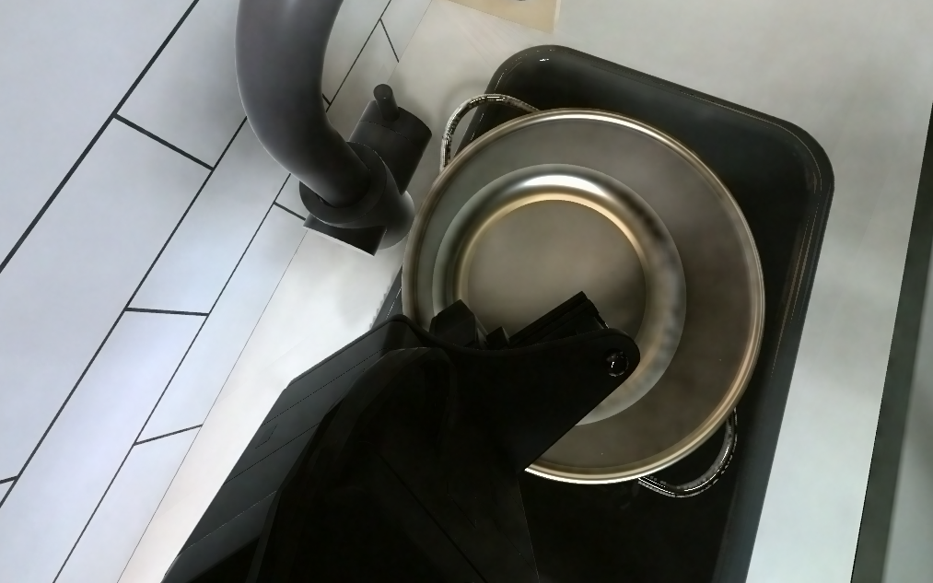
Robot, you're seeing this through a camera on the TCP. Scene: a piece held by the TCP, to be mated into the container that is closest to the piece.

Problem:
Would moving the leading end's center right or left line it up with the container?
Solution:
right

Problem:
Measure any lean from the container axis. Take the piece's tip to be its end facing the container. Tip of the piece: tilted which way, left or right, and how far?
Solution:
7° to the left

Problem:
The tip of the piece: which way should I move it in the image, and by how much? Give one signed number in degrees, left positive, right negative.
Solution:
-7°

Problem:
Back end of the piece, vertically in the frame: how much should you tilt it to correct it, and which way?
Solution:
2°, up

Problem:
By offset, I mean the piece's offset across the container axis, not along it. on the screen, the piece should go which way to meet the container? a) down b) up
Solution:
a

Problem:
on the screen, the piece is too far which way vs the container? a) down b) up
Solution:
b

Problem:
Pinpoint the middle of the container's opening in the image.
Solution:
(596, 295)

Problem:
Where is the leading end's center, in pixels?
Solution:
(558, 287)

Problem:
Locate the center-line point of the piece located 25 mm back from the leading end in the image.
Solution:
(571, 283)

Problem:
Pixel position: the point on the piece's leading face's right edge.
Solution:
(661, 288)

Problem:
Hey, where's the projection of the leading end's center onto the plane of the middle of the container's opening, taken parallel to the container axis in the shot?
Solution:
(557, 288)

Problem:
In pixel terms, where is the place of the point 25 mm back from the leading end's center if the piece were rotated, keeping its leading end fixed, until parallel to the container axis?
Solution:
(563, 280)
